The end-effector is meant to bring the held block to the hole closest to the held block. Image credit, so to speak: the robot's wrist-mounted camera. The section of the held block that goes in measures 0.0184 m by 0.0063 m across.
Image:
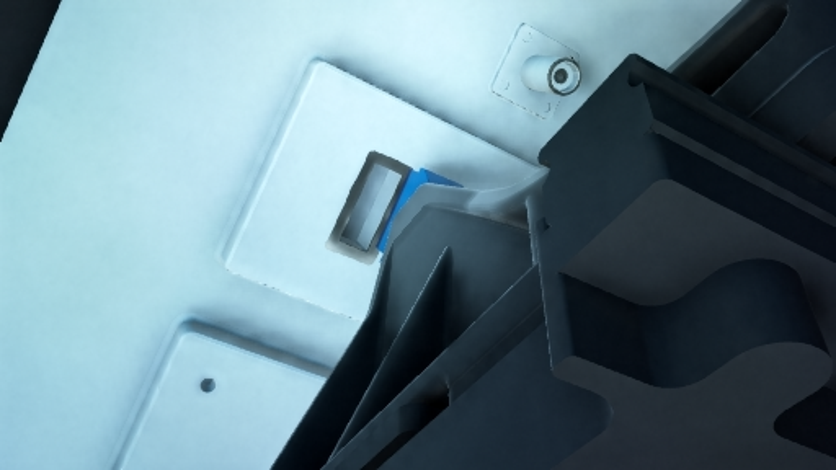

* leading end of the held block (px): (405, 213)
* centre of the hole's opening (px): (371, 208)
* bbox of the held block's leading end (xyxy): [375, 168, 435, 257]
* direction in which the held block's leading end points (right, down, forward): [-0.30, -0.23, 0.93]
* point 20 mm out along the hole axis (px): (396, 227)
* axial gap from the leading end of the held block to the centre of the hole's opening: 12 mm
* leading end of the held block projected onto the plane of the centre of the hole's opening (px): (389, 202)
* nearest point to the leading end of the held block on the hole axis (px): (385, 219)

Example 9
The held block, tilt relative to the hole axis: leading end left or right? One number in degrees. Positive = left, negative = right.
0
